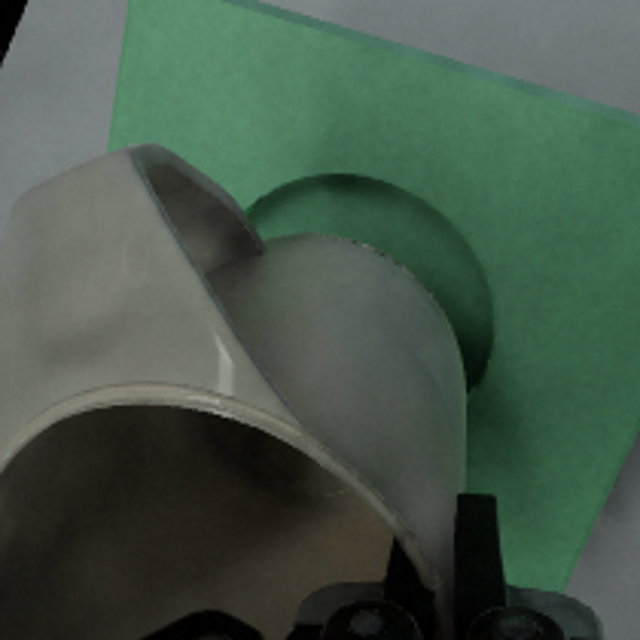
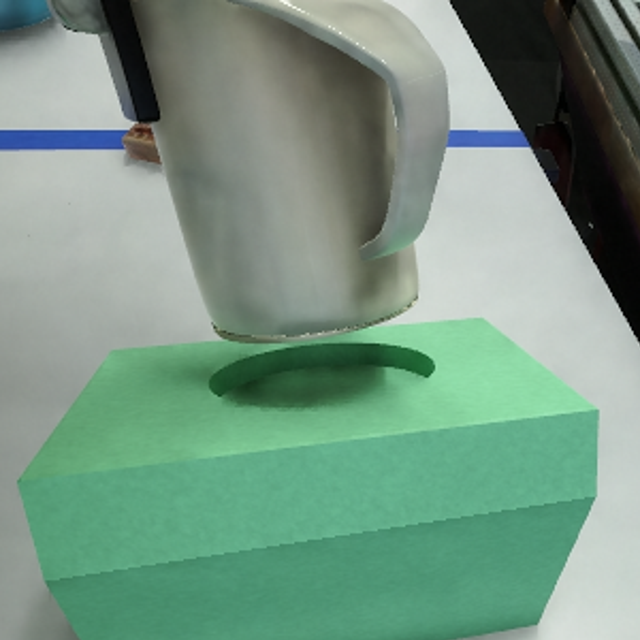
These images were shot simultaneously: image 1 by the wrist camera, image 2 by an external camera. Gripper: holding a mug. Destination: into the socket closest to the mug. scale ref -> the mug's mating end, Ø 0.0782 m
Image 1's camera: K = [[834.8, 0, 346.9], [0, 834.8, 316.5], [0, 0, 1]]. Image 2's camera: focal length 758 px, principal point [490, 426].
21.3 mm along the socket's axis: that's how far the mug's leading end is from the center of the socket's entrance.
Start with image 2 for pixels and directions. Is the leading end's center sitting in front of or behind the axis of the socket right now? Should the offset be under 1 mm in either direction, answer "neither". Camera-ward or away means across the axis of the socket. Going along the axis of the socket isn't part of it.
Behind

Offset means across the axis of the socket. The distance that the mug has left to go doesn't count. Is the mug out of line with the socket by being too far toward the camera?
No

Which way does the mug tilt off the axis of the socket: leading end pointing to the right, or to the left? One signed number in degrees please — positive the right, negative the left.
6

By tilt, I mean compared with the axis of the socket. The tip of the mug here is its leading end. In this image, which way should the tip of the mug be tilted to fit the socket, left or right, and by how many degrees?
Left, 6 degrees

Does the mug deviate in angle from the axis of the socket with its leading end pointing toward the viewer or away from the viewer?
Away
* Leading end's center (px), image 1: [315, 372]
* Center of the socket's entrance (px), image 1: [345, 320]
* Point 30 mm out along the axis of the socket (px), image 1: [314, 360]
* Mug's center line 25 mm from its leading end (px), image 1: [295, 414]
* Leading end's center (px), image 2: [318, 310]
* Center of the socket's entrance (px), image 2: [324, 370]
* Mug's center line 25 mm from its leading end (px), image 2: [304, 243]
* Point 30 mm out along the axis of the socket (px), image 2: [316, 291]
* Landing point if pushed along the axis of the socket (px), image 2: [324, 365]
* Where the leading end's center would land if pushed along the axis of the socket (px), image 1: [337, 343]

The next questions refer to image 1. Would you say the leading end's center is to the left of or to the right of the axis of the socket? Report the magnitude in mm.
2 mm left

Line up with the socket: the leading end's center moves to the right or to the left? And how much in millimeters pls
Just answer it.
2 mm right
